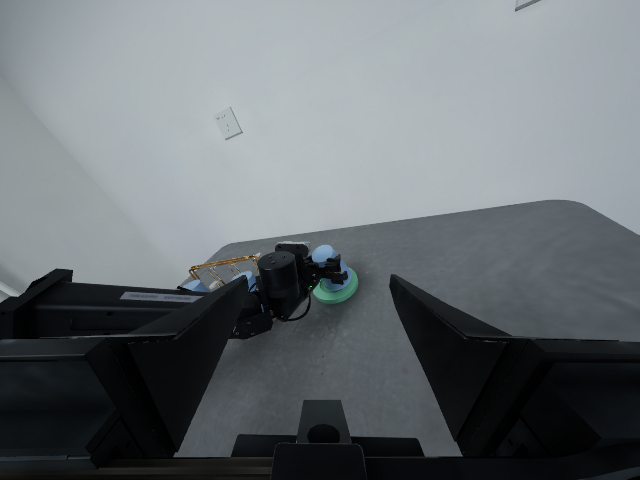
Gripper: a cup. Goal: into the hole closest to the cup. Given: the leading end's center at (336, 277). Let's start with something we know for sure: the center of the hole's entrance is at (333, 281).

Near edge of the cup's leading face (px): (341, 289)
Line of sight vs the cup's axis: 40 deg
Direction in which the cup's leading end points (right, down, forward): [0.39, 0.68, 0.62]
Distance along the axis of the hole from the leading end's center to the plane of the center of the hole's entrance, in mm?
Can't tell exactly from this far: roughly 0 to 38 mm. A closer look would settle it.
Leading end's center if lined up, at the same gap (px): (332, 277)
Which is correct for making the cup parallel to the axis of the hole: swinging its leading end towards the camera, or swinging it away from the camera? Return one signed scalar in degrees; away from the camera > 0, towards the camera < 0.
-10
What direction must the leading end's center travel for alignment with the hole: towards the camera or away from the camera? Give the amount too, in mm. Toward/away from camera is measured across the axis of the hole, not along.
Can't tell exactly from this view: somewhere between 1.0 mm towards and 17.0 mm away. I'd look again from closer, or from another side.
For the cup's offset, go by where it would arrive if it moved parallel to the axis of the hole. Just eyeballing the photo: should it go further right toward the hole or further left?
It should go further left.
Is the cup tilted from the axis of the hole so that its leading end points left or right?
Right
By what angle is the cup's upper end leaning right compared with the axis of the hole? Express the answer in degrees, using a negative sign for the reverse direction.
-7
